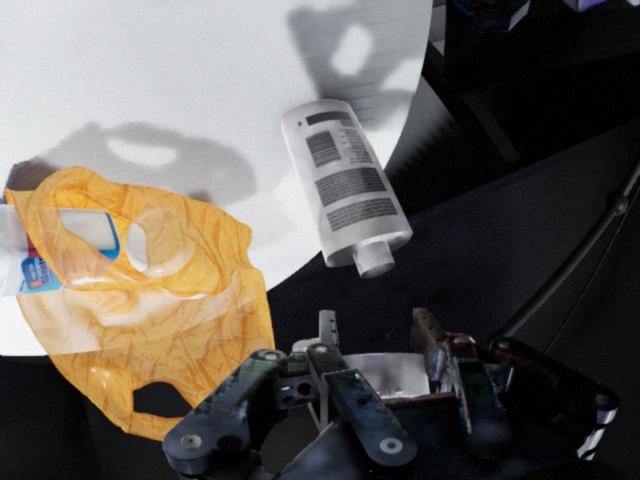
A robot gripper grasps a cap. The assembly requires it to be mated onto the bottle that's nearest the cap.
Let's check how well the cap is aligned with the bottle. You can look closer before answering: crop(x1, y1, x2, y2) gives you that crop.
crop(290, 240, 490, 440)
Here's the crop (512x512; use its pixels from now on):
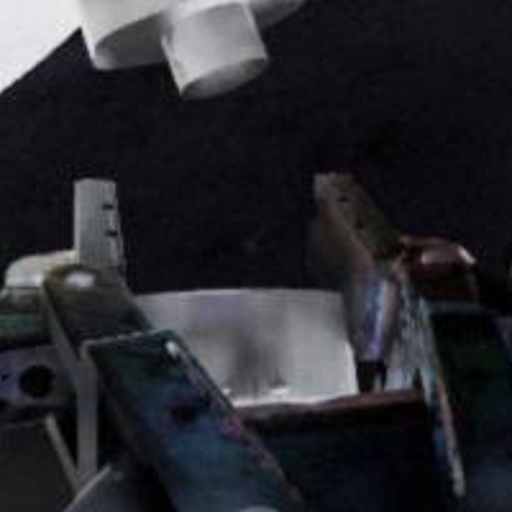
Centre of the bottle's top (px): (226,79)
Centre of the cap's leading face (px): (223,310)
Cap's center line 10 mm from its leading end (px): (226,361)
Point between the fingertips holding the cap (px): (211,220)
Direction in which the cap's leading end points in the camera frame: [0.01, -0.80, 0.59]
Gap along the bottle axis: 40.7 mm
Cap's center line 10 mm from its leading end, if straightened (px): (240,359)
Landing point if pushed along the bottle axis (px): (156,114)
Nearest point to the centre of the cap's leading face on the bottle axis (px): (301,282)
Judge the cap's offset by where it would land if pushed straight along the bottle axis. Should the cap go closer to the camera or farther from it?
Closer
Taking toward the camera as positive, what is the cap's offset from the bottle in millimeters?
-6.9 mm
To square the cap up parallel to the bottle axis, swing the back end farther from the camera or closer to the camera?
Farther
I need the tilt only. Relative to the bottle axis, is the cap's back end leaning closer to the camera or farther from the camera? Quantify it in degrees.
15.9° closer
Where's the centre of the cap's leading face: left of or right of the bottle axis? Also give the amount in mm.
15.1 mm left
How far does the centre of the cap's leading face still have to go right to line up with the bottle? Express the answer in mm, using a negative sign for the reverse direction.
15.1
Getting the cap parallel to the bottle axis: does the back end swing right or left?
Right
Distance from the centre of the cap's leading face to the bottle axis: 16.6 mm
